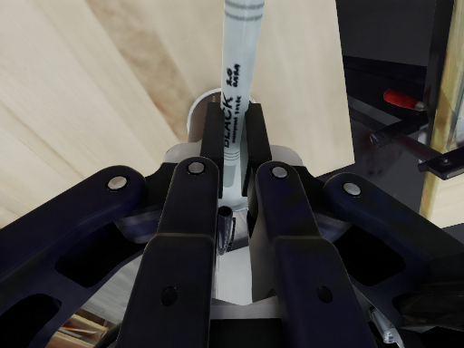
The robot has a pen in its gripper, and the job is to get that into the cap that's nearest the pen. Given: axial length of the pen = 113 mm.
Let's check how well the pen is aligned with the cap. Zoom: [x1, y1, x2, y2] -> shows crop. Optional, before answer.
[190, 140, 290, 240]
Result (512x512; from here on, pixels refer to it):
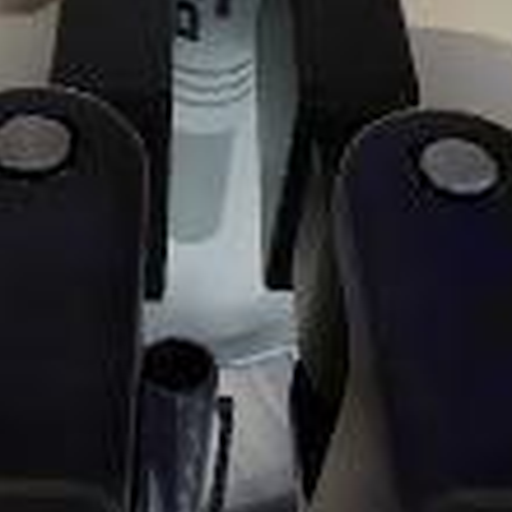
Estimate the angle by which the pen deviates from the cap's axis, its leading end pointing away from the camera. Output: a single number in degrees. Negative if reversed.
23
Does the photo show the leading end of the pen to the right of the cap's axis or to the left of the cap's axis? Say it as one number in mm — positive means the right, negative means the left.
0.1
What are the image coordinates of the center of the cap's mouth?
(176, 365)
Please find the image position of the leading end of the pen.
(189, 214)
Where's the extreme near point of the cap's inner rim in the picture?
(174, 391)
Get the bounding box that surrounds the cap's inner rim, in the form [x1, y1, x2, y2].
[141, 341, 211, 391]
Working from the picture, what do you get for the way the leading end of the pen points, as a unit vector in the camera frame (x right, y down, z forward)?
[-0.07, 0.55, 0.83]
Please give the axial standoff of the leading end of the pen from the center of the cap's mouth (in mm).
27.5
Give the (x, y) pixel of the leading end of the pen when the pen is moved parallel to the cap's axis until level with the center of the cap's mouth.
(177, 365)
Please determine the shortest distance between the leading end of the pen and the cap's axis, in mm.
0.1
